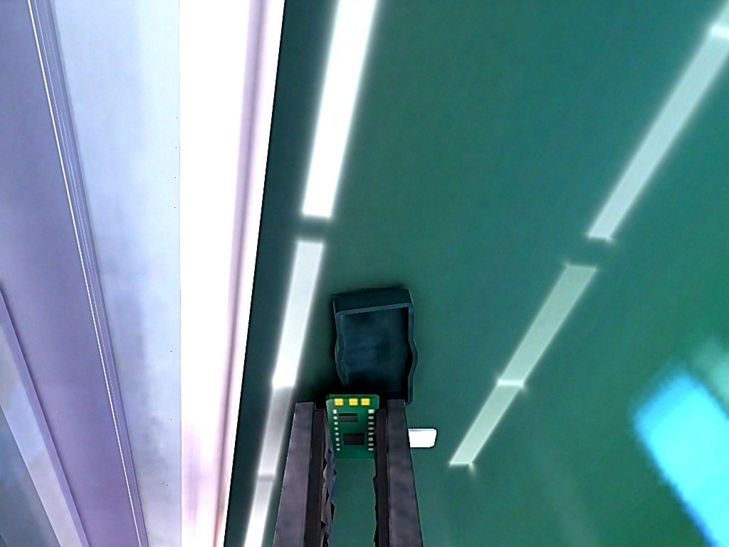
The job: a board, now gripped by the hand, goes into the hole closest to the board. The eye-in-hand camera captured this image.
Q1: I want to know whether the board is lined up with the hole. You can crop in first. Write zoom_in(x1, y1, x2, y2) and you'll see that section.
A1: zoom_in(130, 190, 470, 530)
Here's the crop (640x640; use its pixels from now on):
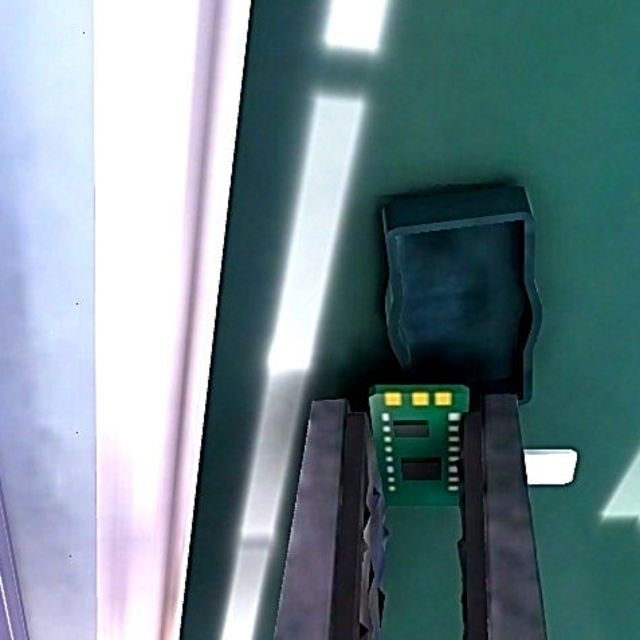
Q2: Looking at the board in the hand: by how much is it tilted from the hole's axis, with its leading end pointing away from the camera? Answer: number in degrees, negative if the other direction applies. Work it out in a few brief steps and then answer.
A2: Leading end at (421, 445)
10 mm back along its center line: (420, 527)
If it were straight, that would be at (432, 522)
The difference has a component of 3.7 px away from the camera
At about 4.46 px/mm, that's 3.7 / 4.46 = 0.8 mm
Its tail end leans asin(0.8 / 10) = 5° that way, so its leading end points toward the camera
=> -5
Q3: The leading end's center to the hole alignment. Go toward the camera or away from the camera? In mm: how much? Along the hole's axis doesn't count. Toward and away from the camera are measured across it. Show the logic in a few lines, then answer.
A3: Leading end at (421, 445), hole at (465, 325)
Gap along the axis ≈ 2.4 mm
Pushed straight in, it lands at (418, 428)
Its miss has a component of 93.3 px away from the camera
Scale that way ≈ 5.16 px/mm
Offset = 93.3 / 5.16 = 18.1 mm
=> Toward, 18.1 mm
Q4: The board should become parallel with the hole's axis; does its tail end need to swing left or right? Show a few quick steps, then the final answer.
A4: Leading end at (421, 445)
10 mm back along its center line: (420, 527)
If it were straight, that would be at (432, 522)
The difference has a component of 12.6 px left
At about 8.87 px/mm, that's 12.6 / 8.87 = 1.4 mm
Its tail end leans asin(1.4 / 10) = 8° that way, so its leading end points right
=> Right
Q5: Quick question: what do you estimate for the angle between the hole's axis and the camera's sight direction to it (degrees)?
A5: 51 degrees
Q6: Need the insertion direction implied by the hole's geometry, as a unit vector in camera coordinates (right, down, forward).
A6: [-0.14, -0.65, 0.75]
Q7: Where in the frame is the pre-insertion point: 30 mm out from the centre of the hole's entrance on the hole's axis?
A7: (518, 593)
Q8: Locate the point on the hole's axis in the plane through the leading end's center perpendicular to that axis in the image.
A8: (468, 342)
